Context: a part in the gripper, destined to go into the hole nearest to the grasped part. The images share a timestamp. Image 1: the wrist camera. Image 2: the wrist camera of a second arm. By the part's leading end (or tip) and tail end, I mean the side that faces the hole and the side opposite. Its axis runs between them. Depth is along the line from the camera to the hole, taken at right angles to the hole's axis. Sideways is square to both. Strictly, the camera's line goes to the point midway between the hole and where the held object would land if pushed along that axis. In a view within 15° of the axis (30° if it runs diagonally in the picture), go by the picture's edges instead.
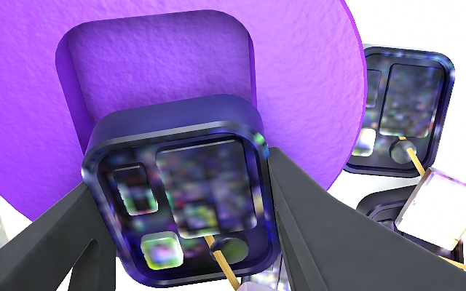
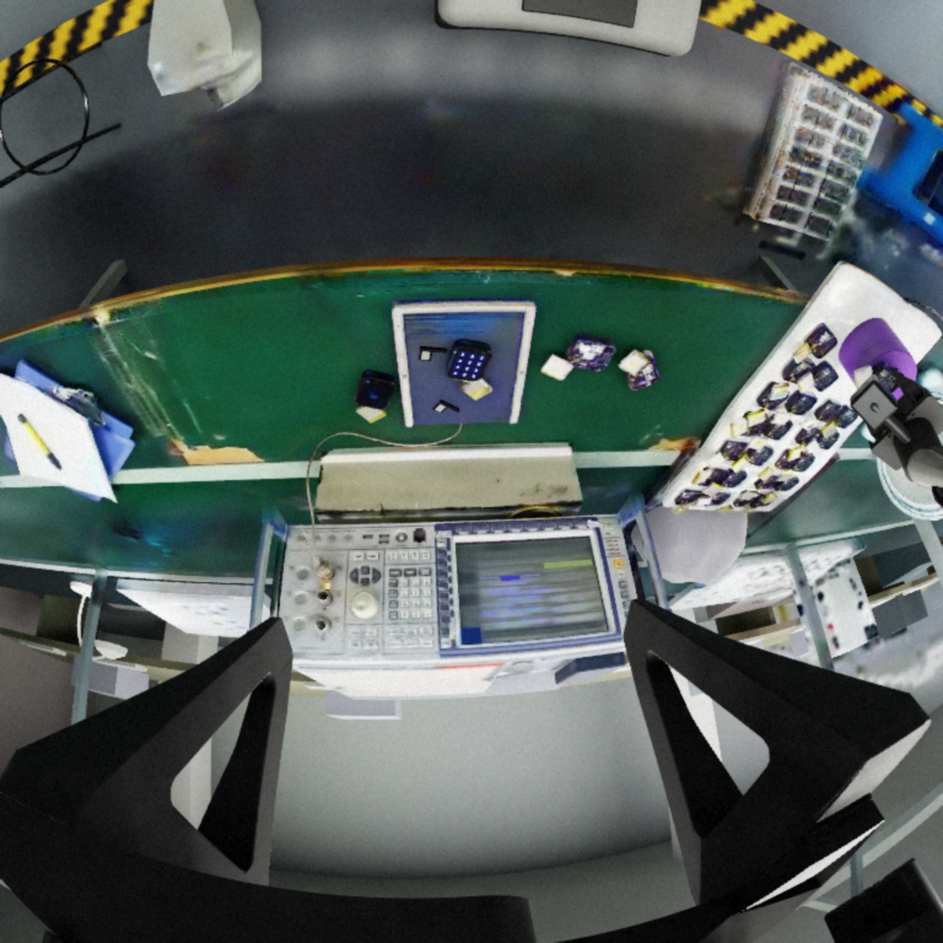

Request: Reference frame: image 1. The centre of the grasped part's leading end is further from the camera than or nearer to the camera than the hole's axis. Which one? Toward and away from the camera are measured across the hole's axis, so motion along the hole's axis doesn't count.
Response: Further

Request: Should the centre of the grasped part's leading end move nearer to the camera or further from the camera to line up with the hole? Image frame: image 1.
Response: Nearer

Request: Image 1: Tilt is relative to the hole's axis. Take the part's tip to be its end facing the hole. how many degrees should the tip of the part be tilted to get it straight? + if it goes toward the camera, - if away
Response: -2.3°

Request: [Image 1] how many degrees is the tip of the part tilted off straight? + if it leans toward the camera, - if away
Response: +2.3°

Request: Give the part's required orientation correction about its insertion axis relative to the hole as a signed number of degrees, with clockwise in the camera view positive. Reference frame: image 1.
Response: 4.5°
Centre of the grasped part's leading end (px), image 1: (190,182)
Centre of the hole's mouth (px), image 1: (167,123)
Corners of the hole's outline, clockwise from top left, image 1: (42,26), (251,4), (261,196), (102,215)
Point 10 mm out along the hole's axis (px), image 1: (166,147)
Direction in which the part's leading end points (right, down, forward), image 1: [-0.07, -0.58, 0.81]
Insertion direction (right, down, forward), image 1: [-0.09, -0.55, 0.83]
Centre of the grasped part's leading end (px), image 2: (881,376)
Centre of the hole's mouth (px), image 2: (888,380)
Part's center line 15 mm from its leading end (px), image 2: (885,383)
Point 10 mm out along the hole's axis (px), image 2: (891,385)
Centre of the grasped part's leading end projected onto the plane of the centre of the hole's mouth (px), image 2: (880,375)
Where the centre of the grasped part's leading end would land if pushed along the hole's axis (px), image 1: (190,177)

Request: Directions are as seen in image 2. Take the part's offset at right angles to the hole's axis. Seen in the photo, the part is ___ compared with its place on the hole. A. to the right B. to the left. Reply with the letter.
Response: B

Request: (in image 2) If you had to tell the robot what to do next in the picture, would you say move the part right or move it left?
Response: I'd say move it right.

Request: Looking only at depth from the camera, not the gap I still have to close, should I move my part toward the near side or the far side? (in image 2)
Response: Toward the far side.

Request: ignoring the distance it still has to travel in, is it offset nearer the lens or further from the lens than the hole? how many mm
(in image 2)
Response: nearer the lens, 15.7 mm
